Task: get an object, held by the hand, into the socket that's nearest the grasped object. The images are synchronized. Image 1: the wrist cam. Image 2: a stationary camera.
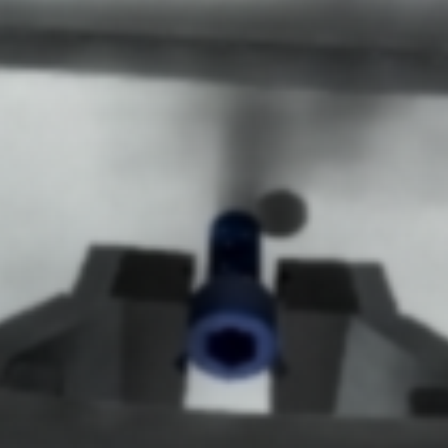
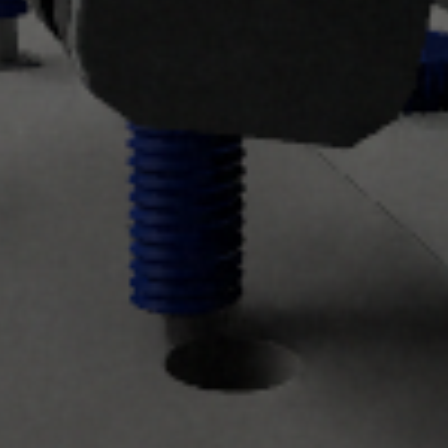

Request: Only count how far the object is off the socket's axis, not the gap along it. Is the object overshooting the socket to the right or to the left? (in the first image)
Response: left

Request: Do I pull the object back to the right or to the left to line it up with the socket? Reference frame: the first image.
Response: right

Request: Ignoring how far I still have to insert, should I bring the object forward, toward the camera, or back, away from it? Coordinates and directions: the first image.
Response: I should bring it forward.
